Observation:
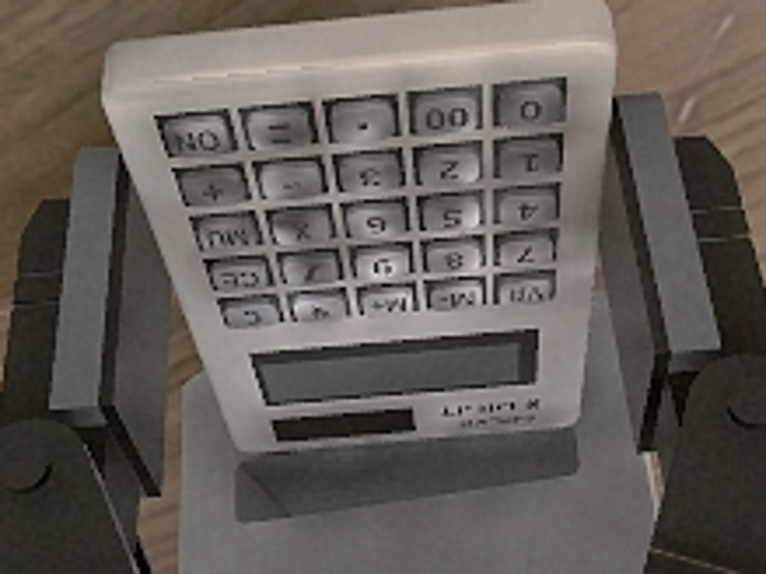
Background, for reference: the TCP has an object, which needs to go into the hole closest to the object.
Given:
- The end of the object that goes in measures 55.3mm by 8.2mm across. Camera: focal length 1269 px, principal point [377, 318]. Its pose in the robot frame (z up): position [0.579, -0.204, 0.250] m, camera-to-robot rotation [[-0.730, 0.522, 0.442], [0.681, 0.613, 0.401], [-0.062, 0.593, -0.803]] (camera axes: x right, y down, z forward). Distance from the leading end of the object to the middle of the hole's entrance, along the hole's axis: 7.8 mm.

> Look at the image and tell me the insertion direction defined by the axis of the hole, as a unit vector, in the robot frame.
[0.43, 0.80, -0.42]

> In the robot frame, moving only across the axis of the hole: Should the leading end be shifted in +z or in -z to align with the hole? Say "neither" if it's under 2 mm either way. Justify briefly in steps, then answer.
Move right ≈ -2.8 mm, along [-0.87, 0.49, 0.05]
Move down in the image ≈ 4.8 mm, along [0.25, 0.35, 0.90]
z: -2.8 × 0.05 + 4.8 × 0.9 = 4.2 mm
Answer: +z

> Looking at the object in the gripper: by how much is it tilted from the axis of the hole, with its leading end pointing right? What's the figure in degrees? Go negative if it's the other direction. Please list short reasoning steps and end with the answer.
Leading end at [405, 421]
50 mm back along its center line: [380, 242]
If it were straight, that would be at [312, 269]
The difference has a component of 66.5 px right
At about 7.52 px/mm, that's 66.5 / 7.52 = 8.8 mm
Its rear end leans asin(8.8 / 50) = 10° that way, so its leading end points left
Answer: -10

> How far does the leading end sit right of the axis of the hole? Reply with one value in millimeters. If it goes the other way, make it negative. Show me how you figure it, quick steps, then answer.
Leading end at [405, 421], hole at [401, 468]
Gap along the axis ≈ 7.8 mm
Pushed straight in, it lands at [416, 439]
Its miss has a component of 16.1 px right
Scale that way ≈ 5.85 px/mm
Offset = 16.1 / 5.85 = 2.8 mm
Answer: 2.8

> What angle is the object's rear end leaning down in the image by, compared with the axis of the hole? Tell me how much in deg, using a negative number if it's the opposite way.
-4

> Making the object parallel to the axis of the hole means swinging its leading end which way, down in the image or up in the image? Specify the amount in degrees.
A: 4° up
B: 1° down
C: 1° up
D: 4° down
A

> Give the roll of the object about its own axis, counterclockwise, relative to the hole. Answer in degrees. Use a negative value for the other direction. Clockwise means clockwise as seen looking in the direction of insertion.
0

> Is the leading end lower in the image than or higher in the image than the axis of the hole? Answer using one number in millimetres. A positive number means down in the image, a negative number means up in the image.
-4.8

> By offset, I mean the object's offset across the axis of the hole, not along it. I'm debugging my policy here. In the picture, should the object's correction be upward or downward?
Downward
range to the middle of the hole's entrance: 21.2 cm
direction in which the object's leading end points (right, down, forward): [0.08, 0.53, 0.84]
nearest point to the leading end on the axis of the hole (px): [389, 450]
